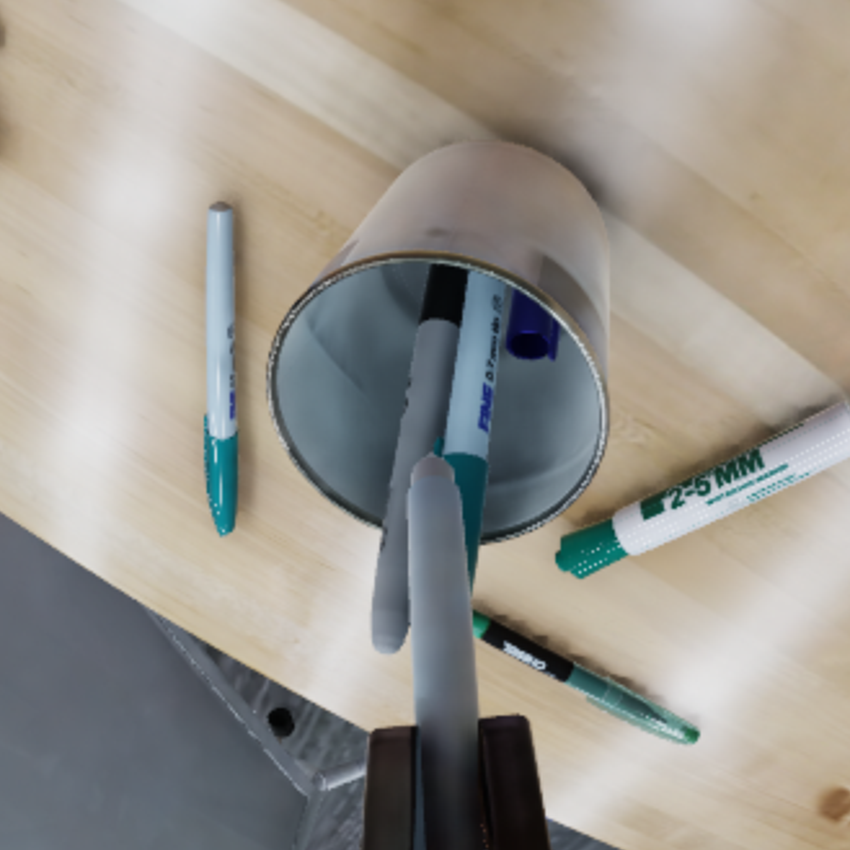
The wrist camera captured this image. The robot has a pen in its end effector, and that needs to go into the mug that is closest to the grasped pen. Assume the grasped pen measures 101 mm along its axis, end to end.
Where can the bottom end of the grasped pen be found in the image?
[431, 452]

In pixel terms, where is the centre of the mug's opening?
[431, 417]

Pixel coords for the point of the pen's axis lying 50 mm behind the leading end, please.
[442, 630]

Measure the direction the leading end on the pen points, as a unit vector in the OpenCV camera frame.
[-0.03, -0.52, 0.85]

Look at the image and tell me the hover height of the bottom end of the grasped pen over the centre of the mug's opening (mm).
5.7 mm

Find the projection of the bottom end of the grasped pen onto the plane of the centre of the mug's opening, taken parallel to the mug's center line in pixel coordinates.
[436, 437]

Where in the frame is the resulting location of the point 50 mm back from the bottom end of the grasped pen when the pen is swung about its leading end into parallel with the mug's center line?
[372, 630]

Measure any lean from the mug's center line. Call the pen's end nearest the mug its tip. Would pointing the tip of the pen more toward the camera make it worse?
No

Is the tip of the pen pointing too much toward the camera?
No

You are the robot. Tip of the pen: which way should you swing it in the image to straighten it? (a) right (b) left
a

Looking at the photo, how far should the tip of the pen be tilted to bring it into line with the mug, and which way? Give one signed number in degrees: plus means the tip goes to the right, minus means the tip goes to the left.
12°

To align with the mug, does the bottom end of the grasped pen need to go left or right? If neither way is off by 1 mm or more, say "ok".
left

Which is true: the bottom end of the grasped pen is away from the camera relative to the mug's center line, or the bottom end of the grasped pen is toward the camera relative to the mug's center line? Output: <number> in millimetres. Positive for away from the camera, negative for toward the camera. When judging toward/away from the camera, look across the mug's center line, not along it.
4.5
